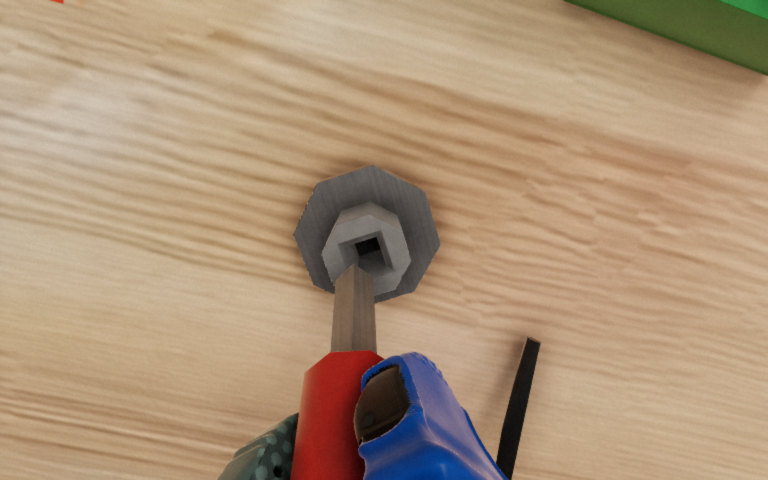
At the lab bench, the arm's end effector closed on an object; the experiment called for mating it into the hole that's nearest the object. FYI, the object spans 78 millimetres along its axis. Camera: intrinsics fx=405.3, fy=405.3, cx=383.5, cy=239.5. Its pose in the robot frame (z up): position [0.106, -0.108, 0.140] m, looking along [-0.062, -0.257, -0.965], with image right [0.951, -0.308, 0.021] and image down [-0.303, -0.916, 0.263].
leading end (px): x=354, y=275
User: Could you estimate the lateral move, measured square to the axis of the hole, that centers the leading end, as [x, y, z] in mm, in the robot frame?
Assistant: [4.1, 2.3, 0.0]
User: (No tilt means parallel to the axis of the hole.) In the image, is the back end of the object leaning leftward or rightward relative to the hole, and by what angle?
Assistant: Rightward, 4°
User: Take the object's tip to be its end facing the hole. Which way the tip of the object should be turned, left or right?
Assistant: It should be turned to the right.
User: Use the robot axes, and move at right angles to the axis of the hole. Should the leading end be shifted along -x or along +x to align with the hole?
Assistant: +x
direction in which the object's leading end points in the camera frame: [-0.05, -0.56, 0.83]
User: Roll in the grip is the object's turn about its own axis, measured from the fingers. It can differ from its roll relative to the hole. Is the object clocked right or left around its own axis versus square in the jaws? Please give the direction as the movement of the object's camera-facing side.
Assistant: left
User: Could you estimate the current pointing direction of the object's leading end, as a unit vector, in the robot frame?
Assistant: [0.07, 0.32, -0.95]
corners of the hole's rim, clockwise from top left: x=339, y=245, x=379, y=232, x=392, y=270, x=353, y=282
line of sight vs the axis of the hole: 18 degrees
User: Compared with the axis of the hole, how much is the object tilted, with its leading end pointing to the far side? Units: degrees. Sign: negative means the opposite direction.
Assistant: -18
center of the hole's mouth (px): x=366, y=257
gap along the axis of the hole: 5 mm
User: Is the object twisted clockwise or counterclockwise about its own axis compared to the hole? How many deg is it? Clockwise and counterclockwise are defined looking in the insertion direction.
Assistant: 29 degrees counterclockwise
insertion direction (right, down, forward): [-0.02, -0.26, 0.96]
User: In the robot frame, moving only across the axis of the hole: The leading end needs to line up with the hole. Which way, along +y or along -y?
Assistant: +y
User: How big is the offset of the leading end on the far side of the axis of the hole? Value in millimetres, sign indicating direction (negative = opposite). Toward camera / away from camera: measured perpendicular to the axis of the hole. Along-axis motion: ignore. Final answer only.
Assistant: 4
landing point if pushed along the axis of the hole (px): x=355, y=269
